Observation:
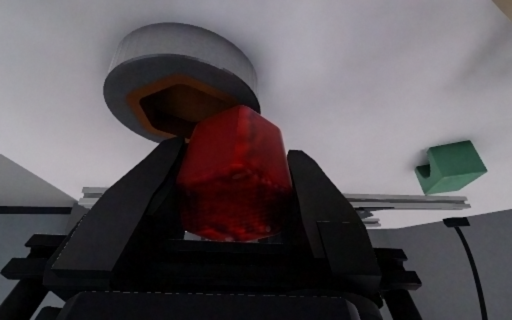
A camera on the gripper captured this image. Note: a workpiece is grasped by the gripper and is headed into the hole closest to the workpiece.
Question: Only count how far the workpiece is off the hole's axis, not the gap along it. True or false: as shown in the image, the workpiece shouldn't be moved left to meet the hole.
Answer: False
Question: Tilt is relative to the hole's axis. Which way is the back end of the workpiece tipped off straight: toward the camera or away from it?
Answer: The back end is tipped toward the camera.
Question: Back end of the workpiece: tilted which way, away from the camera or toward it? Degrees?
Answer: Toward the camera, 26°
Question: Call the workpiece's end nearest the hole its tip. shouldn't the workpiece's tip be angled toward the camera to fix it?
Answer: yes
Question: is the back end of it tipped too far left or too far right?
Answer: left
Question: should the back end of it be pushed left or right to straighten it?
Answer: right
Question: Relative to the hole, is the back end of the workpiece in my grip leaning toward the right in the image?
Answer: No
